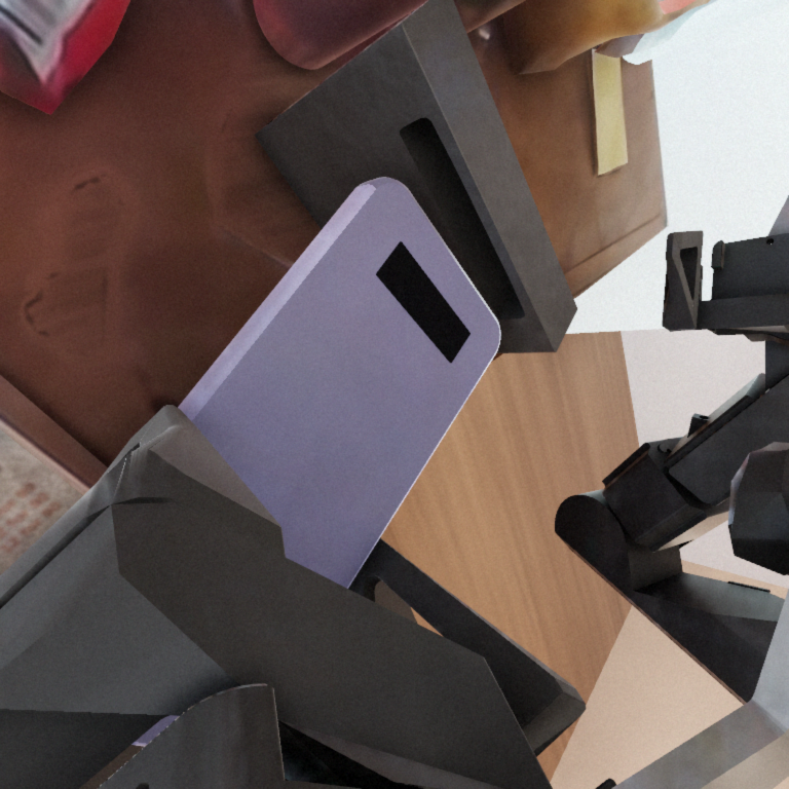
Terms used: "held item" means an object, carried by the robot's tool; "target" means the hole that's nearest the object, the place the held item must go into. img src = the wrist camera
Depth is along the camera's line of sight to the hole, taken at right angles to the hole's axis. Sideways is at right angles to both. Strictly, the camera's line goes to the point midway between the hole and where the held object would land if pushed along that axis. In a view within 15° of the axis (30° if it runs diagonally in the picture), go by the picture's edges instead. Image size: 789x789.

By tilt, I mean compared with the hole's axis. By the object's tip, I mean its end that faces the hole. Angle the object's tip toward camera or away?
away

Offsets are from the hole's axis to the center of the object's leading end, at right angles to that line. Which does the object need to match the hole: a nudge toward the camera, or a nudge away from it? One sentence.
It needs a nudge toward the camera.

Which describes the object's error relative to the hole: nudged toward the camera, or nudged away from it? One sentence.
It's nudged away from the camera.

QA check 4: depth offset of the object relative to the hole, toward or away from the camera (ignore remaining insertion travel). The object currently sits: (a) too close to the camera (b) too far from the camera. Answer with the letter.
b
